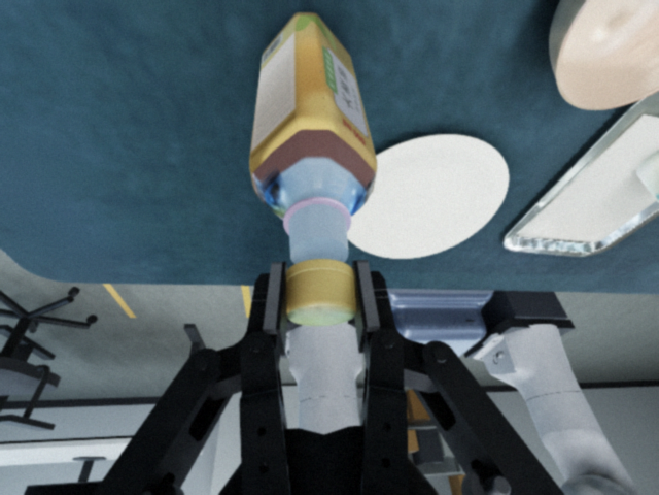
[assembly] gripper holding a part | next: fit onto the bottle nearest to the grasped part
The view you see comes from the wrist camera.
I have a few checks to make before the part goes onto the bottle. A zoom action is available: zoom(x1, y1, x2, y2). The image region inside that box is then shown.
zoom(250, 190, 400, 340)
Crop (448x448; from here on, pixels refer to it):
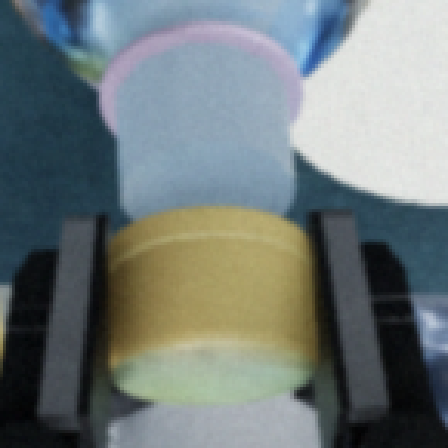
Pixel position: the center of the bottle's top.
(208,195)
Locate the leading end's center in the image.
(208,250)
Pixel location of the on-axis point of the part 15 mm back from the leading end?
(211,339)
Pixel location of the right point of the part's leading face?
(309,246)
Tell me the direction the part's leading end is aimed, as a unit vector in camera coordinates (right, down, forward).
[-0.05, -0.87, 0.50]
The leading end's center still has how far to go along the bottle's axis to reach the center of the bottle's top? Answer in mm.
4.2 mm
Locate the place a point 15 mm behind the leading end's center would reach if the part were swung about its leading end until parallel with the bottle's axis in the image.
(213,334)
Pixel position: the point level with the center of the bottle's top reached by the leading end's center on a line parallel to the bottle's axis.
(207,229)
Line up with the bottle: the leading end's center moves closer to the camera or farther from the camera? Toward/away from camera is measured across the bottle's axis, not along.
closer
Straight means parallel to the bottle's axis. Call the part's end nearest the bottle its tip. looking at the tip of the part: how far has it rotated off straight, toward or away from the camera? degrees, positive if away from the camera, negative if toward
-7.8°
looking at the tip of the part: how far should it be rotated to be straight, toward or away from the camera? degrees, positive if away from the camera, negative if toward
+7.8°
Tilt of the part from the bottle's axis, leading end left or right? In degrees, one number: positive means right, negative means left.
0.9
